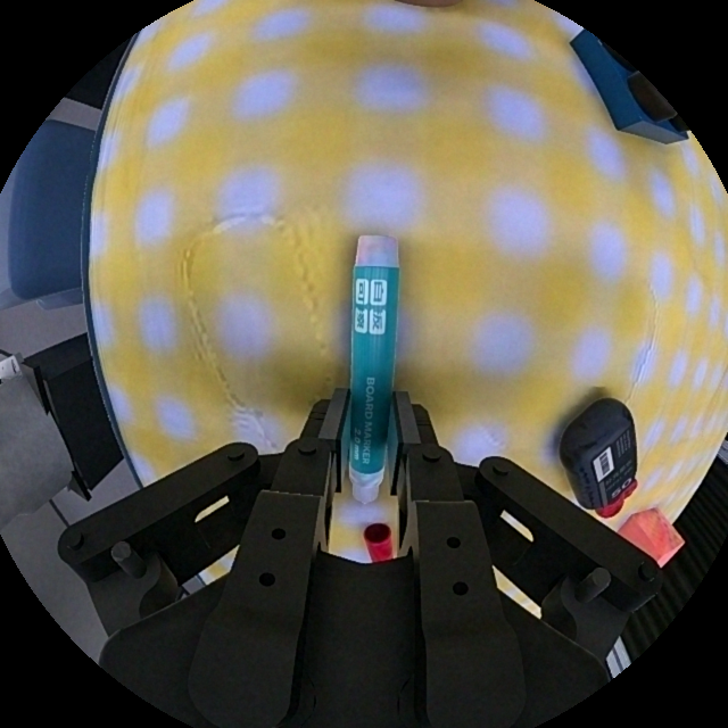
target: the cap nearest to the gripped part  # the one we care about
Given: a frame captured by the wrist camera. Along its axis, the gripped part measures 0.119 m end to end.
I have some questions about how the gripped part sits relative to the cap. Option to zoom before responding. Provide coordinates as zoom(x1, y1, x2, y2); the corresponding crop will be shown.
zoom(280, 420, 430, 570)
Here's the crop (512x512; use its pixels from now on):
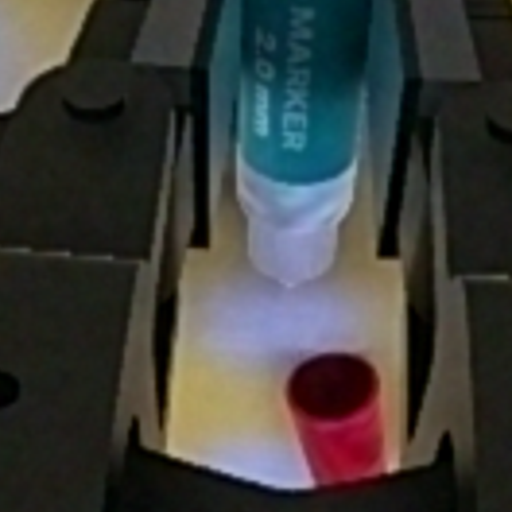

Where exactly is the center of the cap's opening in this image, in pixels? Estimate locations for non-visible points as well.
[331, 386]

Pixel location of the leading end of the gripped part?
[289, 282]

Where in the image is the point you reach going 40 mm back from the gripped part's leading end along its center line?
[301, 69]

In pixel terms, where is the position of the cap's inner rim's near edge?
[339, 416]

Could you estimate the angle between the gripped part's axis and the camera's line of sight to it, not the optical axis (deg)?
41°

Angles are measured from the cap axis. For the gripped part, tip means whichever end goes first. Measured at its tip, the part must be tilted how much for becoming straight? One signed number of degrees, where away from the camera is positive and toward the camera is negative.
-2°

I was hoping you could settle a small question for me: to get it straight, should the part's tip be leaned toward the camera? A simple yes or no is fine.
Yes

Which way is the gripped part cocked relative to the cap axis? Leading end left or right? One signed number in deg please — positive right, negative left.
-10

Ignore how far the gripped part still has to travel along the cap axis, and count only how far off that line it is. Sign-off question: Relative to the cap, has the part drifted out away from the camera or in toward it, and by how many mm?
In toward the camera, 2.2 mm

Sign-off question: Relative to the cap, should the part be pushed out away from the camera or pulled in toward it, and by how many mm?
Out away from the camera, 2.2 mm

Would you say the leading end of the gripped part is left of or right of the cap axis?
left

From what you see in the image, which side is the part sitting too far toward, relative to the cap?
The left
